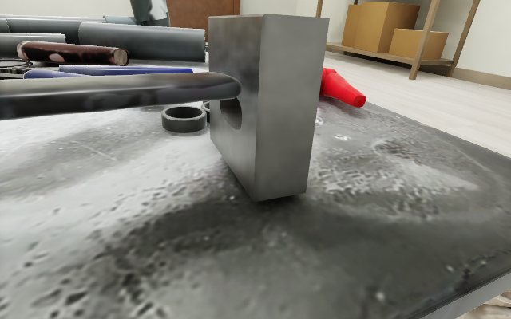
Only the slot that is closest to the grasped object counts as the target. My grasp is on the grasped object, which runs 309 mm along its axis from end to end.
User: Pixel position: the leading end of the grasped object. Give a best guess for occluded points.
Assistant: [230, 83]
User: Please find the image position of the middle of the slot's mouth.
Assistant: [229, 108]
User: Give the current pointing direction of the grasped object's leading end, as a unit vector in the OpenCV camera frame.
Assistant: [0.86, -0.18, 0.47]
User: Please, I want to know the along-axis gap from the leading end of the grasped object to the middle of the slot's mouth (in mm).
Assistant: 3 mm
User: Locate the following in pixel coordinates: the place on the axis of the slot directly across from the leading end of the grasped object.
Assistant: [219, 109]
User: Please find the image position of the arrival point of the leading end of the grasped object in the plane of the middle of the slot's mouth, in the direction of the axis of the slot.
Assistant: [241, 83]
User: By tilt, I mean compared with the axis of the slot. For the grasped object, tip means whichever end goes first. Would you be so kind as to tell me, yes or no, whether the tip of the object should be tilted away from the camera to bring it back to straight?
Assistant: No
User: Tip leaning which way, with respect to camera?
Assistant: Away from the camera.
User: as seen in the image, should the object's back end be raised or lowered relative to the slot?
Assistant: it should be raised.
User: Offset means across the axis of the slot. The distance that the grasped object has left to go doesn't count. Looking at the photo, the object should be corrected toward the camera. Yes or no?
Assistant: No
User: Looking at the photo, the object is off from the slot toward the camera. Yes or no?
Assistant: Yes
